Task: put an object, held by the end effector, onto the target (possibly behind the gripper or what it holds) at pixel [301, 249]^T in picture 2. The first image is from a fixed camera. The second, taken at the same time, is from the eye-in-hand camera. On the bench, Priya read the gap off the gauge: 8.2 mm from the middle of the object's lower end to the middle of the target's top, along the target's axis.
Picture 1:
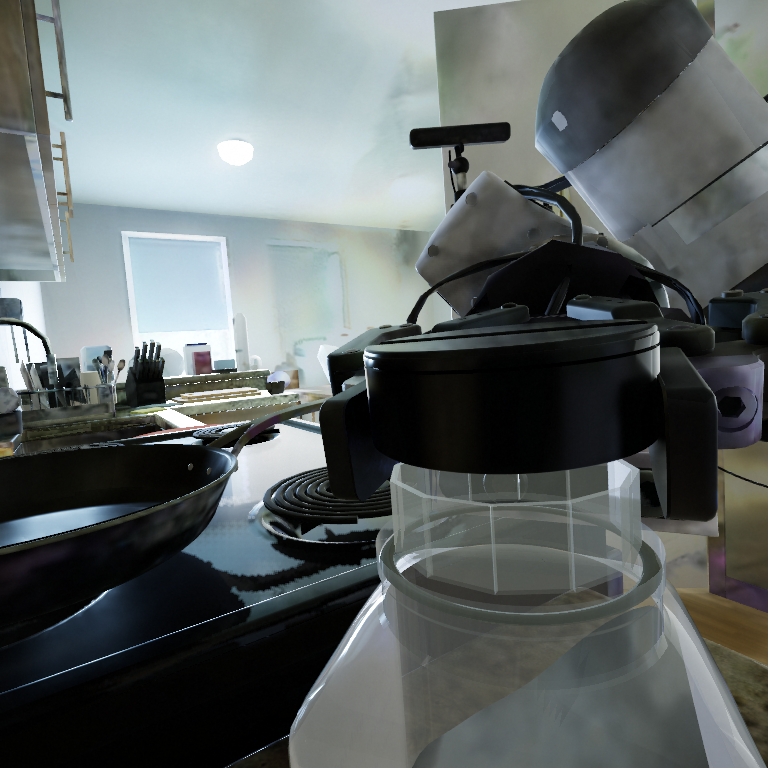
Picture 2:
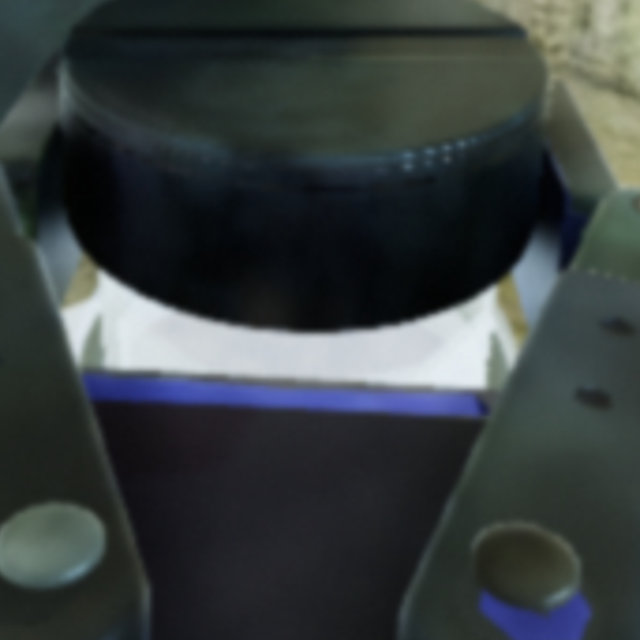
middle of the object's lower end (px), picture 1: (506, 428)
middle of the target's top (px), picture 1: (506, 467)
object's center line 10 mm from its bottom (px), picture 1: (503, 380)
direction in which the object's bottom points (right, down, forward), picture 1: [0.10, 0.98, 0.15]
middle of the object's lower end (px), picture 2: (300, 192)
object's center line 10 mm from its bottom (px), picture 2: (303, 117)
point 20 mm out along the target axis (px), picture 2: (308, 107)
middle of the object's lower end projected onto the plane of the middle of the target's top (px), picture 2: (297, 248)
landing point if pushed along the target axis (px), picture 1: (508, 467)
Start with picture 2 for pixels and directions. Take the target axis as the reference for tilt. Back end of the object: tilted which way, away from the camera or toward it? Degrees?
Away from the camera, 4.7°
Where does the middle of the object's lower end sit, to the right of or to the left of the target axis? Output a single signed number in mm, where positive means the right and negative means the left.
-0.5
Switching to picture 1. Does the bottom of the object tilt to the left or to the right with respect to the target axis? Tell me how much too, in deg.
0.7° right
